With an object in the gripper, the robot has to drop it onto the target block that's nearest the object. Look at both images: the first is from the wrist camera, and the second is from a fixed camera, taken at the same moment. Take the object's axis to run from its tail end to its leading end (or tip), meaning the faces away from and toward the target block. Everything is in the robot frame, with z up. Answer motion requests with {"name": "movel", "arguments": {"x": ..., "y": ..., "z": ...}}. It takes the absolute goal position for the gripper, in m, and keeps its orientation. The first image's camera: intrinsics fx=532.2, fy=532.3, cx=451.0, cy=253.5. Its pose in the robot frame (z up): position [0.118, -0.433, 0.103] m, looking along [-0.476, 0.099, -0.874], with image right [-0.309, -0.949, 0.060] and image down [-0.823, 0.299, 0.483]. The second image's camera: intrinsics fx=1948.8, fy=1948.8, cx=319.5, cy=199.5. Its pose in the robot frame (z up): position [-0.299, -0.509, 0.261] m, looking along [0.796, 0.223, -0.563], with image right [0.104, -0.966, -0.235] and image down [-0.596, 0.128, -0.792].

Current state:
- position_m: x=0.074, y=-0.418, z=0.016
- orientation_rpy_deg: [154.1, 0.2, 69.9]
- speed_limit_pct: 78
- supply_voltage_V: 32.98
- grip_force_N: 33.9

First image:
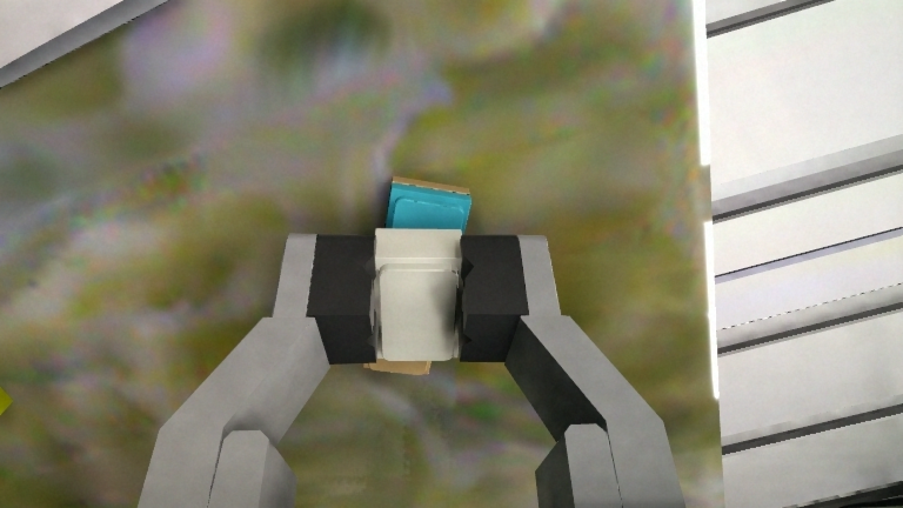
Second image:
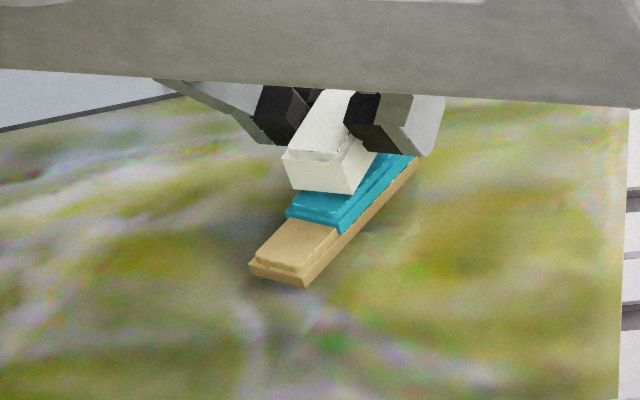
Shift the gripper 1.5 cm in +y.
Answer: {"name": "movel", "arguments": {"x": 0.074, "y": -0.403, "z": 0.016}}

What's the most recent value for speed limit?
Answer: 78%

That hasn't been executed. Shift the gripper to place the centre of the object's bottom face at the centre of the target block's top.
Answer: {"name": "movel", "arguments": {"x": 0.074, "y": -0.418, "z": 0.012}}
